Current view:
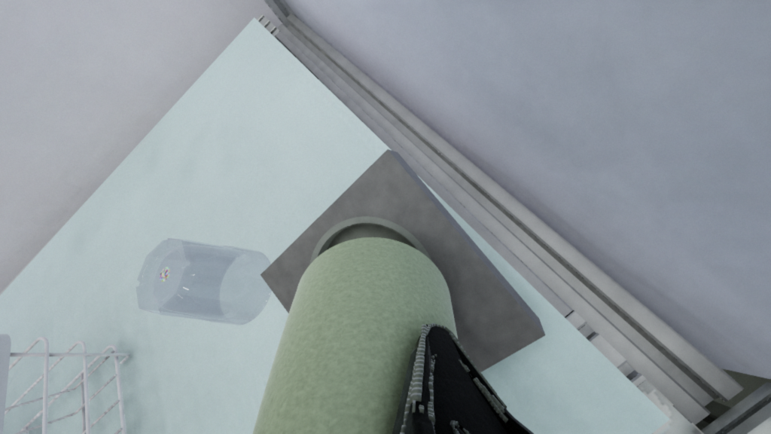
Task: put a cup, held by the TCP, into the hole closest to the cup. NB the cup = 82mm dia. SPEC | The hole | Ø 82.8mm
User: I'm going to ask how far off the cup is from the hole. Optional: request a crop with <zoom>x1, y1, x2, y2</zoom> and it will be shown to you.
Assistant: <zoom>220, 24, 630, 434</zoom>
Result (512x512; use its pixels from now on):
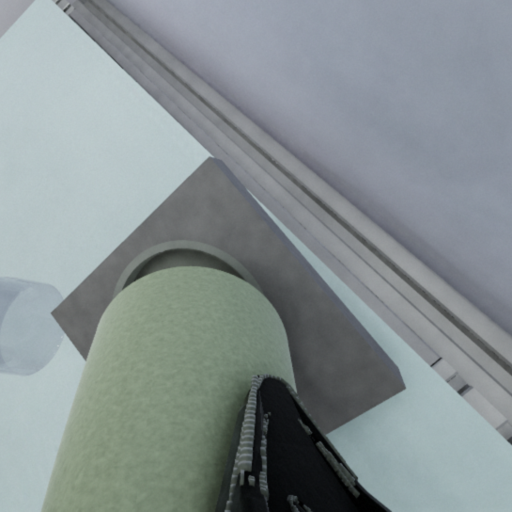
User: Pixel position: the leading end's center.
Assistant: (191, 356)
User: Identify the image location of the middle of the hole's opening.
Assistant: (186, 326)
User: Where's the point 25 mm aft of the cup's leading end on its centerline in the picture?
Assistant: (188, 397)
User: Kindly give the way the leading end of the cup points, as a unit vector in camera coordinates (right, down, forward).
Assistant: [0.00, -0.28, 0.96]
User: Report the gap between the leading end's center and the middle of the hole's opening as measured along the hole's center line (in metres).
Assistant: 0.0342 m
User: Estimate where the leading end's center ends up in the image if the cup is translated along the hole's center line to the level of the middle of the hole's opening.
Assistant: (215, 329)
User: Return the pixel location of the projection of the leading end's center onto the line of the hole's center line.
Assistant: (157, 353)
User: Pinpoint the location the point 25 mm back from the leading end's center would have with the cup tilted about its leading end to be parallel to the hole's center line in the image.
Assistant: (166, 385)
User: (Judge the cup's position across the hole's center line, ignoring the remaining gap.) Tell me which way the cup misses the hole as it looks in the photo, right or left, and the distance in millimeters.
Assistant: Right, 15.9 millimeters
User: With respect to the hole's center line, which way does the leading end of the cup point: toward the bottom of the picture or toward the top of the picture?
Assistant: up
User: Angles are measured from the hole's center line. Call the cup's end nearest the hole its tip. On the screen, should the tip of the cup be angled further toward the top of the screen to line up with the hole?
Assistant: No
